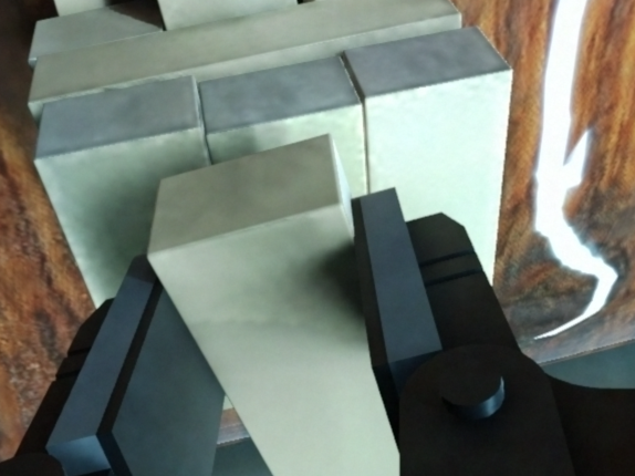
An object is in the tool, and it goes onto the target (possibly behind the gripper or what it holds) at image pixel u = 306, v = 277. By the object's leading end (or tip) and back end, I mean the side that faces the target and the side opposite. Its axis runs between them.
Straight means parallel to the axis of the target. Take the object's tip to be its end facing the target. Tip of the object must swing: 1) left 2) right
1
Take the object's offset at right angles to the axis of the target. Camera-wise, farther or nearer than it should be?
Nearer
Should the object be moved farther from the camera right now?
Yes
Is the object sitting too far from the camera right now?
No
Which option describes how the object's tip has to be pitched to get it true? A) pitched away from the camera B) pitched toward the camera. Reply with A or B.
B
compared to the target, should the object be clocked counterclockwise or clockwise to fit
clockwise
